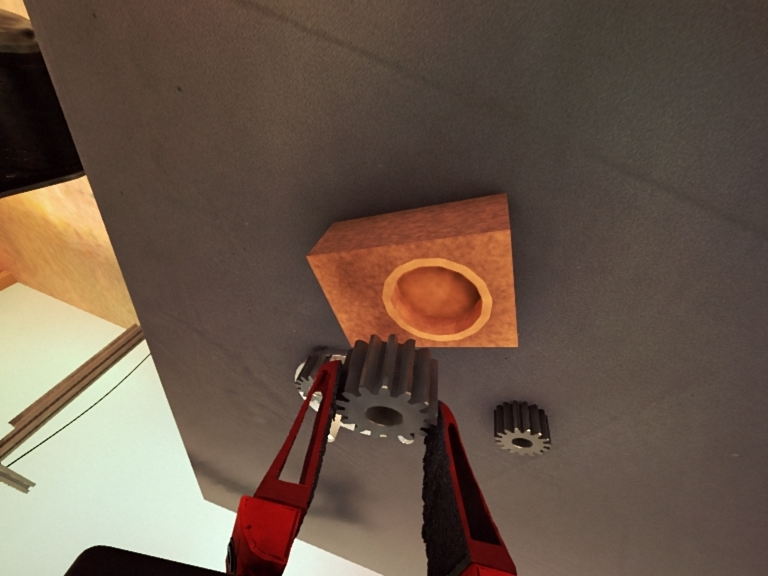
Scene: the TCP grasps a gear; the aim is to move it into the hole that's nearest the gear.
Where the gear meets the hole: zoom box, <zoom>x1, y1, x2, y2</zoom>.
<zoom>290, 190, 570, 470</zoom>
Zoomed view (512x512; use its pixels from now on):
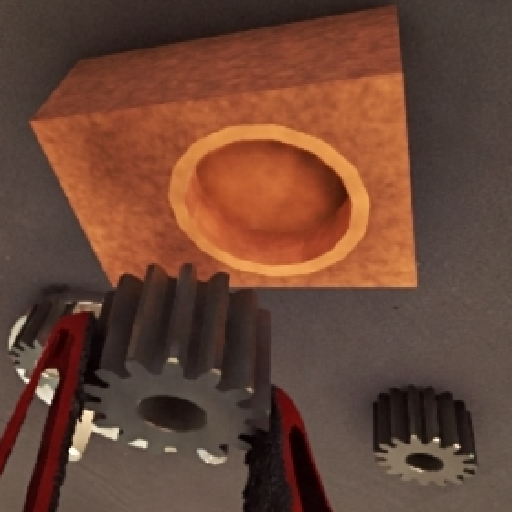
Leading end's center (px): [186, 318]
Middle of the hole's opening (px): [264, 207]
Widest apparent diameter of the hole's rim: 169 px
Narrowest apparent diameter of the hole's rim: 124 px
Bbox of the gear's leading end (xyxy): [104, 261, 270, 365]
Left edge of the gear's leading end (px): [103, 303]
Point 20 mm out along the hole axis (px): [254, 258]
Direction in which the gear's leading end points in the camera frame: [0.15, -0.64, 0.76]
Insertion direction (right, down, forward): [0.26, -0.62, 0.74]
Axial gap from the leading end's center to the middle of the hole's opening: 37.2 mm
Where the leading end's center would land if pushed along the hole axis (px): [215, 219]

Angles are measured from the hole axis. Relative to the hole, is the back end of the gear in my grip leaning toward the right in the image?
Yes

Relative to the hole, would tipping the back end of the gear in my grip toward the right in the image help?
No

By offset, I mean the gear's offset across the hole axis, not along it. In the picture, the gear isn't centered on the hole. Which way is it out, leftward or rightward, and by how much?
Leftward, 12.9 mm

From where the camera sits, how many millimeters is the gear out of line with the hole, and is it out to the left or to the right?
12.9 mm, to the left

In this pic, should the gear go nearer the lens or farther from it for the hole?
Nearer
